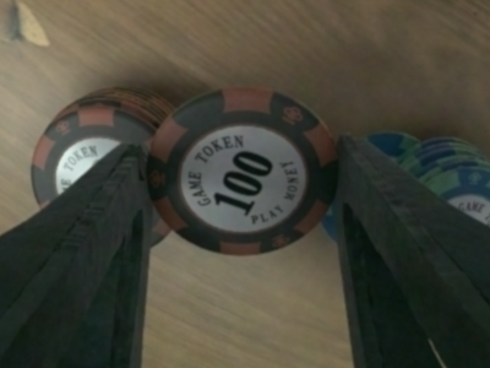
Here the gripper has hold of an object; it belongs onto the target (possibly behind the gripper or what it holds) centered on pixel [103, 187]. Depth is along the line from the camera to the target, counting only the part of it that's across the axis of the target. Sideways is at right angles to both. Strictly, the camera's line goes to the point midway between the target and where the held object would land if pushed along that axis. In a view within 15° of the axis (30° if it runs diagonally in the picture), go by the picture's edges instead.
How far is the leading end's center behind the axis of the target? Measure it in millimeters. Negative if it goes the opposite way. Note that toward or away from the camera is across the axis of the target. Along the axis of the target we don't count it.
-21.5

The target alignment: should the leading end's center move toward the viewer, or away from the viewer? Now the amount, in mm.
Away, 21.5 mm

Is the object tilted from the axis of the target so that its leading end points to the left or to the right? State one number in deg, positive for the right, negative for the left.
-5

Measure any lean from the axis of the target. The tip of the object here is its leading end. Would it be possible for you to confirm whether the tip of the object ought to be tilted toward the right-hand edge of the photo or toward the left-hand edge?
It ought to be tilted toward the right-hand edge.

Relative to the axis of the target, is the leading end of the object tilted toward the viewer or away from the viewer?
Toward

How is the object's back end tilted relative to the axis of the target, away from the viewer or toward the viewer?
Away

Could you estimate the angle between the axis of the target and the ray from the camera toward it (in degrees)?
27°

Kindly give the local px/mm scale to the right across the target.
4.1

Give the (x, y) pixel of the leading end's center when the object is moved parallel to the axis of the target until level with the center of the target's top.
[242, 156]

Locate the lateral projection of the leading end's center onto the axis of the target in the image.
[88, 207]
